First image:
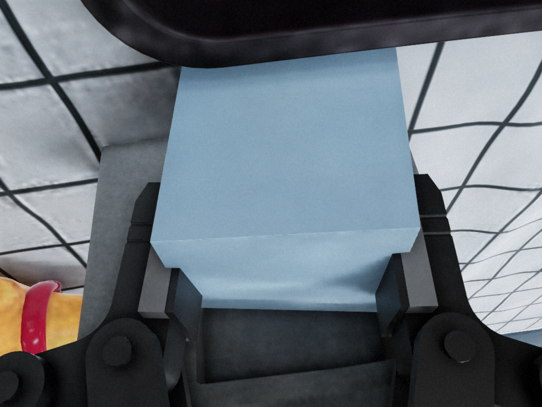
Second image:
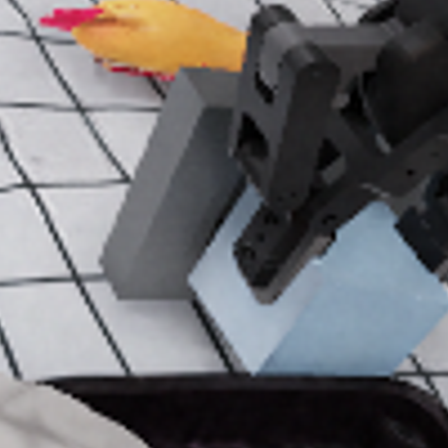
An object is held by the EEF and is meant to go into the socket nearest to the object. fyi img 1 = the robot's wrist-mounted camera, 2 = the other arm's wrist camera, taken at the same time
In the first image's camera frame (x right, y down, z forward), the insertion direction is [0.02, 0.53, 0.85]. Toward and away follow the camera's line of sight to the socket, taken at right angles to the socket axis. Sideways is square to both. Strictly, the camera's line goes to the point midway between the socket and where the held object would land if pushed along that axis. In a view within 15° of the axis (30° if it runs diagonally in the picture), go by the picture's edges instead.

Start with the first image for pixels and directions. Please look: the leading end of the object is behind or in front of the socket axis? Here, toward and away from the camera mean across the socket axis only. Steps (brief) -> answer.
The first image: leading end at [286, 222], socket at [286, 275]
The second image: leading end at [286, 239], socket at [302, 202]
Let g be the gap along the axis, d the offset away from the first image's camera, and s the offset to the right in the first image
s ≈ -0.2 mm
In the first image it looks 15.2 mm out along the axis: 0.38 g + 0.92 d = 15.2
In the second image it looks 9.3 mm out along the axis: 0.8 g + 0.38 d - 0.47 s = 9.3
Solving: g = 4.6 mm, d = 14.6 mm
So: behind
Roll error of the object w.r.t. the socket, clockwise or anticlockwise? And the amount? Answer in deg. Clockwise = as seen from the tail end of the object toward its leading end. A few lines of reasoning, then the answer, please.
Across its leading end, its midline runs from [200, 221] to [375, 224]
Matched to the socket, that would run from [199, 232] to [373, 213]
So it's rolled about 8° clockwise
So: 8° clockwise
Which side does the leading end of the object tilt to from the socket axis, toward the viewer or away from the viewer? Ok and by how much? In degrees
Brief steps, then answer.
Leading end at [286, 222]
30 mm back along its center line: [287, 166]
If it were straight, that would be at [288, 159]
The difference has a component of 6.7 px toward the viewer
At about 3.44 px/mm, that's 6.7 / 3.44 = 1.9 mm
Its tail end leans asin(1.9 / 30) = 4° that way, so its leading end points away from the viewer
So: 4° away
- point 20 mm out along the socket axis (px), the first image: [287, 243]
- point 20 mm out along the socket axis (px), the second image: [328, 246]
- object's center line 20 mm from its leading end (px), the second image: [313, 281]
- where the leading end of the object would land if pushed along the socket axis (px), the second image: [280, 229]
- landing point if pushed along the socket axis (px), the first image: [286, 230]
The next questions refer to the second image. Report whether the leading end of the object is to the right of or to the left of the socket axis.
left
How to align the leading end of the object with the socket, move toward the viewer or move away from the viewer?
toward
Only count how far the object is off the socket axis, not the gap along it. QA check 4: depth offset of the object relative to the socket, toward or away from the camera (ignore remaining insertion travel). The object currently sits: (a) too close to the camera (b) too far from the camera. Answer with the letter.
b
